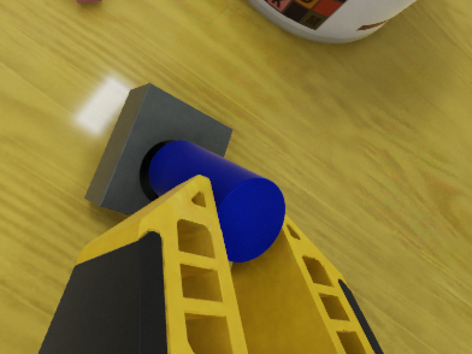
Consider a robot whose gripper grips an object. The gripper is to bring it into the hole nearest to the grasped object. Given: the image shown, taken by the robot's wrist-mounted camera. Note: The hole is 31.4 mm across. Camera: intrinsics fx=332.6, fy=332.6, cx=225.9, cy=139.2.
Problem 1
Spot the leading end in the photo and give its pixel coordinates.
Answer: [178, 169]
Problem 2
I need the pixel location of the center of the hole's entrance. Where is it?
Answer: [171, 173]
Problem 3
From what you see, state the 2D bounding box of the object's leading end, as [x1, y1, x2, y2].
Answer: [147, 139, 205, 199]
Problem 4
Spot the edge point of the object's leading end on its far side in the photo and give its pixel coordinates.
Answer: [204, 173]
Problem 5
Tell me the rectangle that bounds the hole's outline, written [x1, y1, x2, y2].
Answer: [139, 140, 199, 207]
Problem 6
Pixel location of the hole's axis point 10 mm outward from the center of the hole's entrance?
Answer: [181, 175]
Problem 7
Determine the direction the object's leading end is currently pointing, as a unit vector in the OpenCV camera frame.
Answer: [-0.52, -0.21, 0.83]
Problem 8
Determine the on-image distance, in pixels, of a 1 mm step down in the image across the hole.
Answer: 2.1
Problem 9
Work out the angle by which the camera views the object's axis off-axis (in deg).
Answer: 29°
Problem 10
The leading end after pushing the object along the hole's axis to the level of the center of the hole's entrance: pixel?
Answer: [173, 169]
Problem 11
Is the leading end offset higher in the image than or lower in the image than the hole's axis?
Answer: higher
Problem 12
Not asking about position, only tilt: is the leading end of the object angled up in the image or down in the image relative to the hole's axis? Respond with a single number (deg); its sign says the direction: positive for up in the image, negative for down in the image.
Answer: 13
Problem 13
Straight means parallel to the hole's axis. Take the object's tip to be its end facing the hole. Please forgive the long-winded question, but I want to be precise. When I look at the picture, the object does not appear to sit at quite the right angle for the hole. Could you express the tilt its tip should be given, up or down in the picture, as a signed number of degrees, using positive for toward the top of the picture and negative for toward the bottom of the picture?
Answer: -13°
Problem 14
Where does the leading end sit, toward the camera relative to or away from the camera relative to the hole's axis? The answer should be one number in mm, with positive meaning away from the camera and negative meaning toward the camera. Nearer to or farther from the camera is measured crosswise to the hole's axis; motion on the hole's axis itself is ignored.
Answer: 0
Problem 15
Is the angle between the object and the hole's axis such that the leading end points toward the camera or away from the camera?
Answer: away
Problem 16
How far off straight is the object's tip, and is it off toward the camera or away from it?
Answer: 2°, away from the camera
